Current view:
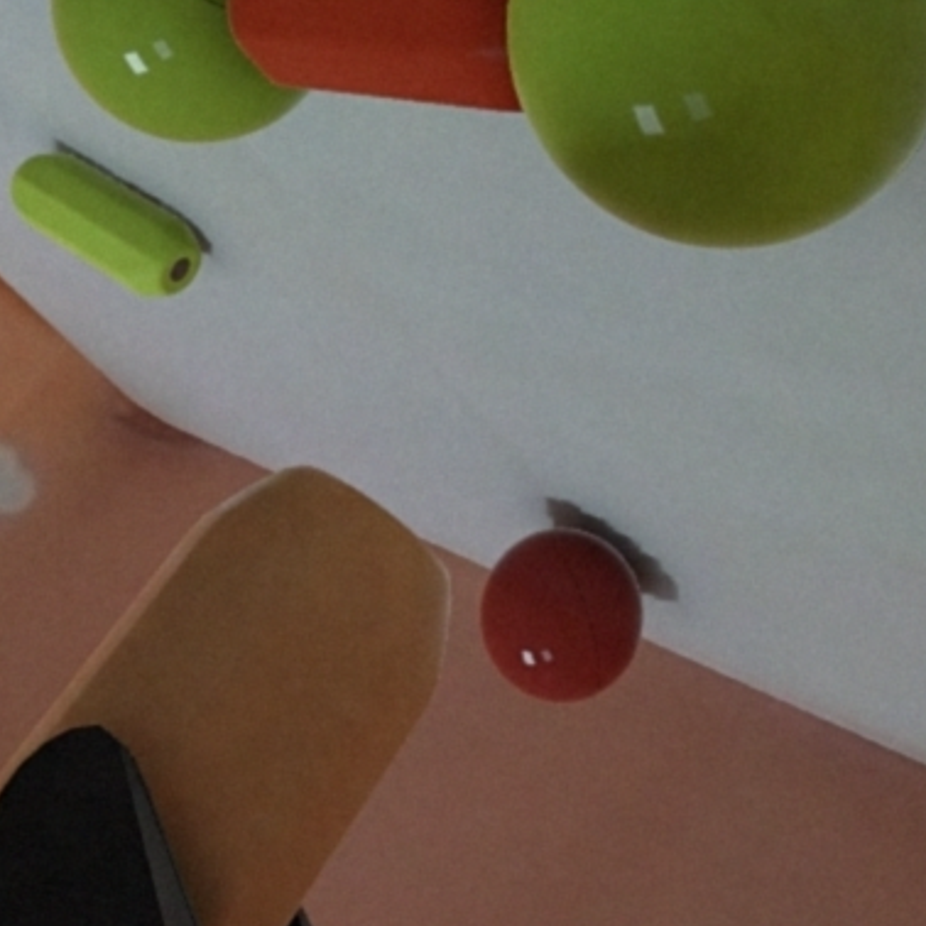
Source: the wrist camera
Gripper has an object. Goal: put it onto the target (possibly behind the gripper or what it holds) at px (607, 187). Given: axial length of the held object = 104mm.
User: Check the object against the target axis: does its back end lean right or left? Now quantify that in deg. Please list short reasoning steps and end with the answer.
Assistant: Leading end at [588, 219]
30 mm back along its center line: [341, 568]
If it were straight, that would be at [332, 563]
The difference has a component of 10.7 px right
At about 15.66 px/mm, that's 10.7 / 15.66 = 0.7 mm
Its back end leans asin(0.7 / 30) = 1° that way, so its leading end points left
Answer: right, 1 degree
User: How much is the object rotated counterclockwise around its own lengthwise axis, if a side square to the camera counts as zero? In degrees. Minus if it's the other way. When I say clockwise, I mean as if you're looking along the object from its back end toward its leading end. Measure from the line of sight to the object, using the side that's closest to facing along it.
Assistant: -13
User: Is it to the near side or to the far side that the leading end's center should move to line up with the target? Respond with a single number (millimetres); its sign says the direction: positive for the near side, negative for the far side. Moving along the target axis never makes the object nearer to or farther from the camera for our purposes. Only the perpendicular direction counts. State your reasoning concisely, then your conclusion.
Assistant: Leading end at [588, 219], target at [607, 187]
Gap along the axis ≈ 2.3 mm
Pushed straight on, it lands at [605, 197]
Its miss has a component of 9.2 px to the far side
Scale that way ≈ 5.62 px/mm
Offset = 9.2 / 5.62 = 1.6 mm
Answer: 1.6
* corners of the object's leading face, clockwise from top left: [437, 161], [538, 88], [763, 286], [630, 328]
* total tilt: 2 degrees
